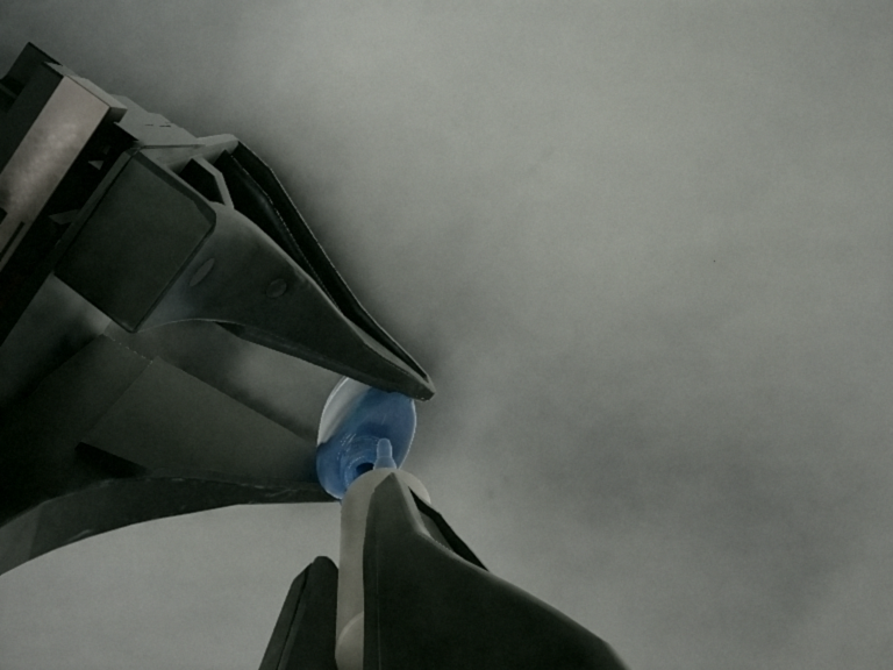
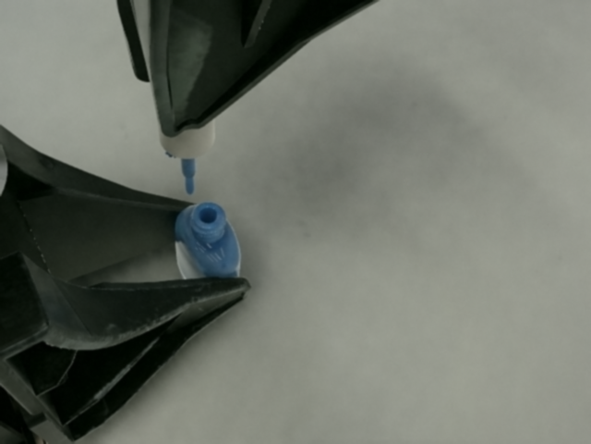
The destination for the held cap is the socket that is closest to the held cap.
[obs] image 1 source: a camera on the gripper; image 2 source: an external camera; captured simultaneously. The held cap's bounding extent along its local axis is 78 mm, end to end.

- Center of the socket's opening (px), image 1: [367, 475]
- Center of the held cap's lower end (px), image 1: [384, 441]
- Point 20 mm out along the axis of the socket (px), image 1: [367, 514]
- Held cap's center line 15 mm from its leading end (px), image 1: [384, 467]
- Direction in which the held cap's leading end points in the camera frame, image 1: [-0.09, -0.23, 0.97]
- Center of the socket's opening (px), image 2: [208, 215]
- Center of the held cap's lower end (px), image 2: [190, 193]
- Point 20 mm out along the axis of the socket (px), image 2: [208, 185]
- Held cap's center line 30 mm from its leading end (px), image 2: [187, 144]
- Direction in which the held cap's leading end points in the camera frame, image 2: [-0.13, 0.46, 0.88]
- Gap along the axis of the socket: 2.1 mm
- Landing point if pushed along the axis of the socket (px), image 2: [190, 196]
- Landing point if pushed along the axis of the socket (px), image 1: [383, 438]

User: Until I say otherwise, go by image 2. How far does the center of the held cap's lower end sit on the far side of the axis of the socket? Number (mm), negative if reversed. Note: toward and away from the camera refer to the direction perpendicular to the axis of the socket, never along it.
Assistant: +7.7

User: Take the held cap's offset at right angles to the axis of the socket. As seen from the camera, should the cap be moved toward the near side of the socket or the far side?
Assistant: near

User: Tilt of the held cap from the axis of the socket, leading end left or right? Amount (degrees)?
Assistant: Right, 0.4 degrees

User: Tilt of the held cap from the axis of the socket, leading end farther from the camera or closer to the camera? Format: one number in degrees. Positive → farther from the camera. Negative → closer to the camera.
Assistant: +0.5

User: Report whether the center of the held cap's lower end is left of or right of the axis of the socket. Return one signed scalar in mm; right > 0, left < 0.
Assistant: -6.2
